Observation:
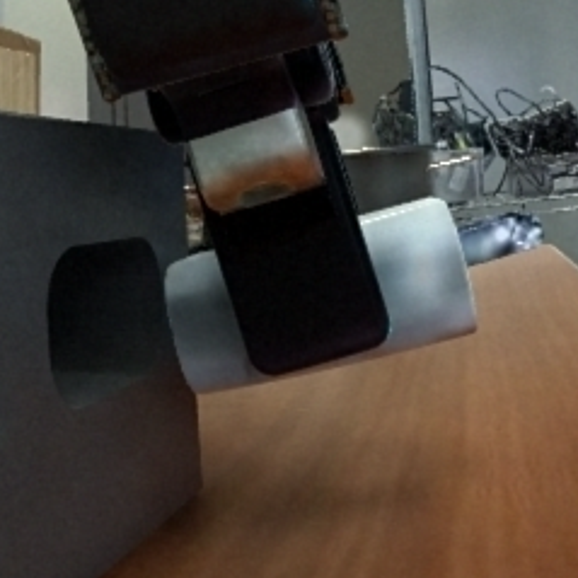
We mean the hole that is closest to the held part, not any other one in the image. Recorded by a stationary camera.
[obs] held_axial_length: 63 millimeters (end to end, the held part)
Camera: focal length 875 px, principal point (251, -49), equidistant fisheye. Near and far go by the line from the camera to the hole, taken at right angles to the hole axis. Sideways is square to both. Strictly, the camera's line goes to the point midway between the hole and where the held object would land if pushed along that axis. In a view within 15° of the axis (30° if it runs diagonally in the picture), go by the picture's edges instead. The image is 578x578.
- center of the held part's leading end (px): (195, 320)
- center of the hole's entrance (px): (112, 317)
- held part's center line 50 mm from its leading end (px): (469, 256)
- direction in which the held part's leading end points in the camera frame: [-0.97, 0.25, 0.06]
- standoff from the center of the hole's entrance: 4.4 mm
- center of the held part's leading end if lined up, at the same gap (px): (137, 318)
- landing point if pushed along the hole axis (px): (172, 320)

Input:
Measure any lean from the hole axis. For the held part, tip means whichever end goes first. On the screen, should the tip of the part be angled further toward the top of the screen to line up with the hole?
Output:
Yes

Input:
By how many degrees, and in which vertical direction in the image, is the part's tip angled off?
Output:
12° down

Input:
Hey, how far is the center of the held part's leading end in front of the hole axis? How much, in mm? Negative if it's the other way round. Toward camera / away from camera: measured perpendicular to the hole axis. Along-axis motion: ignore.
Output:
-24.7

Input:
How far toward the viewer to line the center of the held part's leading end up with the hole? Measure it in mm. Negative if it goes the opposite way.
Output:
+24.7

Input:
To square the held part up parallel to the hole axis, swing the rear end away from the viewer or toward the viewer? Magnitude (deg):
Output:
toward, 8°

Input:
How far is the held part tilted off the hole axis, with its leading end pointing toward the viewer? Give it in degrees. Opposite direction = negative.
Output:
+8
